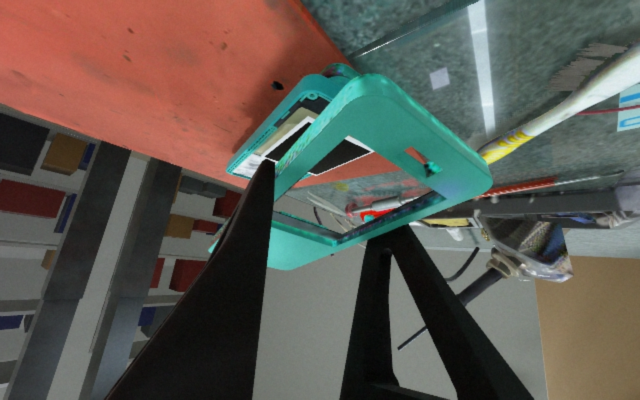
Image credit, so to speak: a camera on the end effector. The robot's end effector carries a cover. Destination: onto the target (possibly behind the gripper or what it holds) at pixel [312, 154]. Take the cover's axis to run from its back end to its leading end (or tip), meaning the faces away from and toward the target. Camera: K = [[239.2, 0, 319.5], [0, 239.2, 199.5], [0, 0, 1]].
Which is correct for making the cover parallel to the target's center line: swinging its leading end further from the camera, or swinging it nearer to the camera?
nearer
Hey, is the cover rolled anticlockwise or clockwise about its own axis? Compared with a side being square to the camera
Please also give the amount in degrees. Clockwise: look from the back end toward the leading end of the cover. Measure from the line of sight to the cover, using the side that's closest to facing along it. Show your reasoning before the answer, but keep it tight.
Across its leading end, its midline runs from (246, 192) to (347, 229)
Square to the camera, that would run from (243, 206) to (359, 219)
So it's rolled about 28° clockwise
Answer: clockwise, 28°
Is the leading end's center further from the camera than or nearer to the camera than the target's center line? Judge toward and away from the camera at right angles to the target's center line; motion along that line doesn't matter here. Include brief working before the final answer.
Leading end at (302, 213), target at (312, 154)
Gap along the axis ≈ 36.9 mm
Pushed straight on, it lands at (312, 137)
Its miss has a component of 17.3 px nearer to the camera
Scale that way ≈ 0.9 px/mm
Offset = 17.3 / 0.9 = 19.2 mm
Answer: nearer
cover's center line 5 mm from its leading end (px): (301, 223)
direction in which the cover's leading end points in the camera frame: [0.06, -0.85, 0.52]
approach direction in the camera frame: [0.11, -0.96, 0.25]
